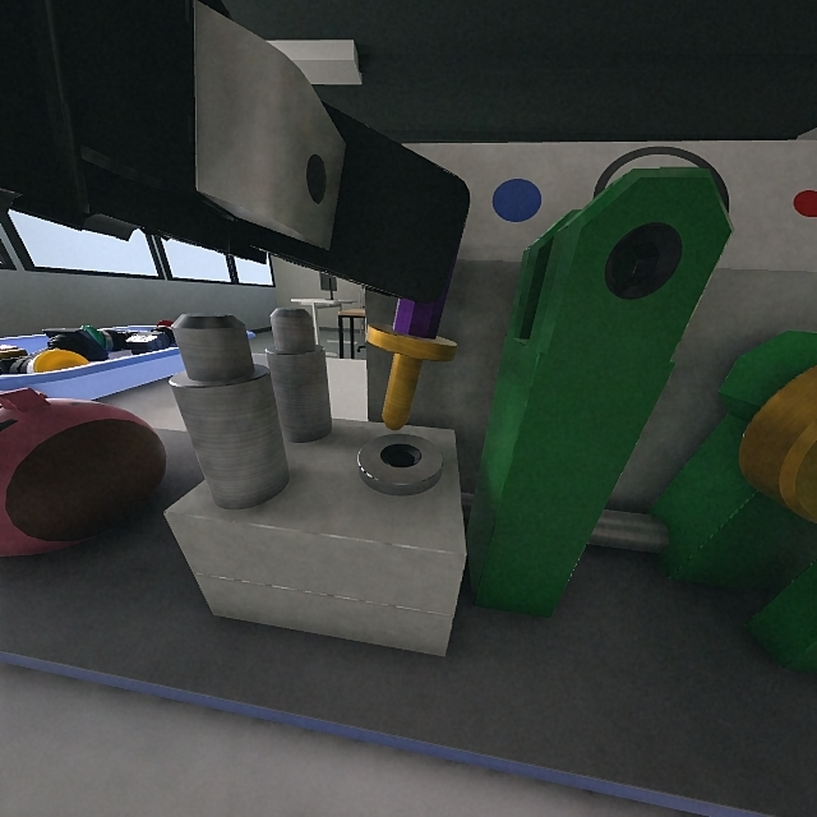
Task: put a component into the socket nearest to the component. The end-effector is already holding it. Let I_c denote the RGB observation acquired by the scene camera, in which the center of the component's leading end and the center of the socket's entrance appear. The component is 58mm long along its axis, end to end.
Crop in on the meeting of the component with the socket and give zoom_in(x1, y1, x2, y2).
zoom_in(300, 320, 480, 500)
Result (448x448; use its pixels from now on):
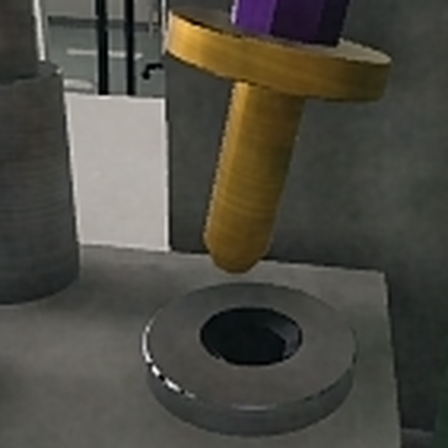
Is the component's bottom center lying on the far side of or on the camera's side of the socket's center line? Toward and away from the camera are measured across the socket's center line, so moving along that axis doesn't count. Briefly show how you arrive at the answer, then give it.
Bottom at [232, 264], socket at [251, 334]
Gap along the axis ≈ 7.7 mm
Pushed straight in, it lands at [230, 317]
Its miss has a component of 16.7 px away from the camera
Scale that way ≈ 4.55 px/mm
Offset = 16.7 / 4.55 = 3.7 mm
So: Far side
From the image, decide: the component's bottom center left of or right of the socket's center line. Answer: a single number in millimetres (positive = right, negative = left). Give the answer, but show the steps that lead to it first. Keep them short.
Bottom at [232, 264], socket at [251, 334]
Gap along the axis ≈ 7.7 mm
Pushed straight in, it lands at [230, 317]
Its miss has a component of 21.0 px left
Scale that way ≈ 8.0 px/mm
Offset = 21.0 / 8.0 = 2.6 mm
So: -2.6
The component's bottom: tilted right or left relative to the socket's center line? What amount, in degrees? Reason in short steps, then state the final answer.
Bottom at [232, 264]
20 mm back along its center line: [267, 106]
If it were straight, that would be at [235, 103]
The difference has a component of 31.9 px right
At about 9.1 px/mm, that's 31.9 / 9.1 = 3.5 mm
Its tail end leans asin(3.5 / 20) = 10° that way, so its bottom points left
So: Left, 10°
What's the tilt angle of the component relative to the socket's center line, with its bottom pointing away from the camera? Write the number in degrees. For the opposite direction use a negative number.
-1
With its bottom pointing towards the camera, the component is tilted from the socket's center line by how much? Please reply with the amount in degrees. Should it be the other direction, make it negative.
+1
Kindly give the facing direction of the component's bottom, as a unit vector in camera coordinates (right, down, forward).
[-0.22, 0.90, 0.37]
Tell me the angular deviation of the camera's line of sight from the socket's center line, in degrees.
55°
